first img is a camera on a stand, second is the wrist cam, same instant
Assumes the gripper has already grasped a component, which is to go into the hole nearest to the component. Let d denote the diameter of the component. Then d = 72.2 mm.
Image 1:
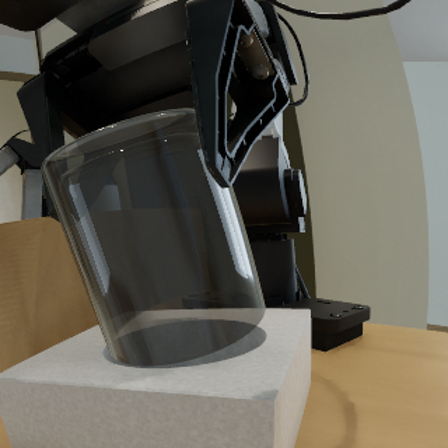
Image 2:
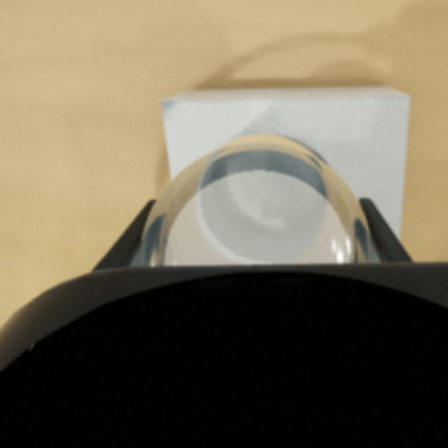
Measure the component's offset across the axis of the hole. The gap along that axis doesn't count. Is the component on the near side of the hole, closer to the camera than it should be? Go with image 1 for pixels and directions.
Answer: Yes
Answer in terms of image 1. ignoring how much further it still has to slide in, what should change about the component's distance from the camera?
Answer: make it farther
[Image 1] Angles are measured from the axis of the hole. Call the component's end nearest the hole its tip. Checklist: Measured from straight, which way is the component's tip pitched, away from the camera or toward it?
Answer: The tip is pitched 10° away from the camera.
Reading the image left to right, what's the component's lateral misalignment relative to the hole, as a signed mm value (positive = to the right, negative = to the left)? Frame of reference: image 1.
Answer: +1.3 mm
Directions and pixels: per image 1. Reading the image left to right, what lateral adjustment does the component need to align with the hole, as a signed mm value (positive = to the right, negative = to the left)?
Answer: -1.3 mm
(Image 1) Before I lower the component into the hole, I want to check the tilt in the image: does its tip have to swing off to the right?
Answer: No
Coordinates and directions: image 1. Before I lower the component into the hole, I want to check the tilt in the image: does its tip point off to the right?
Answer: Yes
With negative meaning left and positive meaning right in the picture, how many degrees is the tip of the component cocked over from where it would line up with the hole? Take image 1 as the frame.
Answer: 9°
